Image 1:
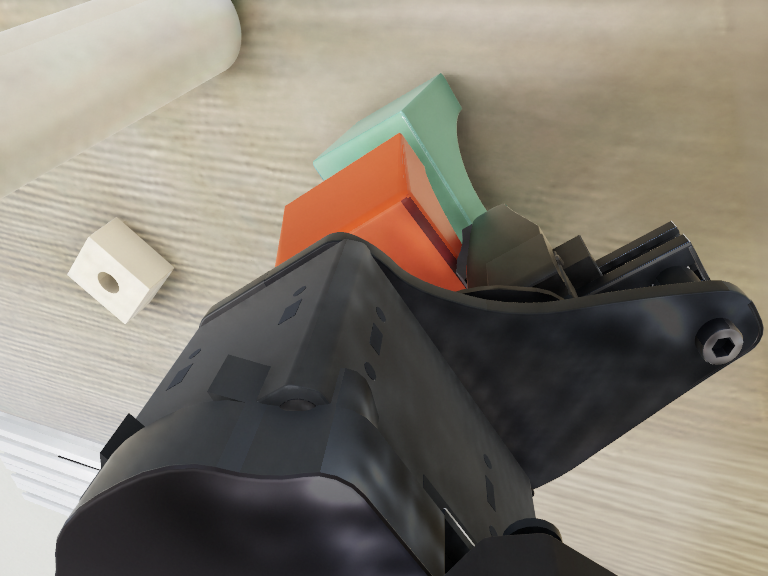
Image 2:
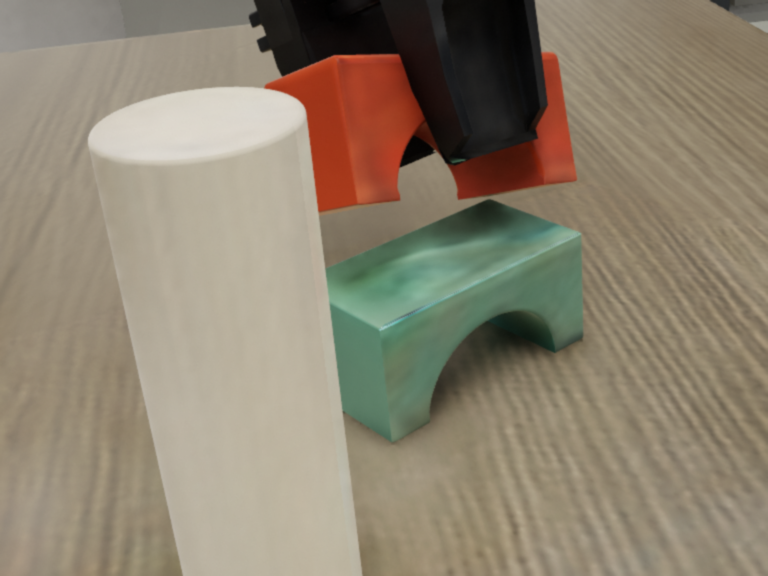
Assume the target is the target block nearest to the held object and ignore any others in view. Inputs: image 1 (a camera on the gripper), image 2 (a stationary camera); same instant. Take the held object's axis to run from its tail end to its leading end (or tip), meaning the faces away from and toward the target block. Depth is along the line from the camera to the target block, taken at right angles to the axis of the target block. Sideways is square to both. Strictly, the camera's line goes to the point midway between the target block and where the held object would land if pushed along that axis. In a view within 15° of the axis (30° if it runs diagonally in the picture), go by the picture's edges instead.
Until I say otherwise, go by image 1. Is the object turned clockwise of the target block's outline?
Yes.

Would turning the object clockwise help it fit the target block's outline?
No.

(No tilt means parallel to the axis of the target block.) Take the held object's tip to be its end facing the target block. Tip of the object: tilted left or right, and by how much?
Left by 21°

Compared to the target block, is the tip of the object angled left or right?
Left.

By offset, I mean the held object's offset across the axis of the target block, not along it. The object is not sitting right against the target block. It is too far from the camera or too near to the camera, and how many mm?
Too near to the camera, by 2 mm.

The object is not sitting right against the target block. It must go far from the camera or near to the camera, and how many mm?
Far from the camera, by 2 mm.

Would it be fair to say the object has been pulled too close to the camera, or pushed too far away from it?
pulled

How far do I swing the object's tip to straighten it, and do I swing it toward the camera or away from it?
14°, toward the camera

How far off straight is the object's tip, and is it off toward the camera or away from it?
14°, away from the camera

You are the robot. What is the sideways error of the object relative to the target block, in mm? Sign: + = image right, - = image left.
+3 mm

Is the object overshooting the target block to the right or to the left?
right

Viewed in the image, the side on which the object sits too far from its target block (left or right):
Right
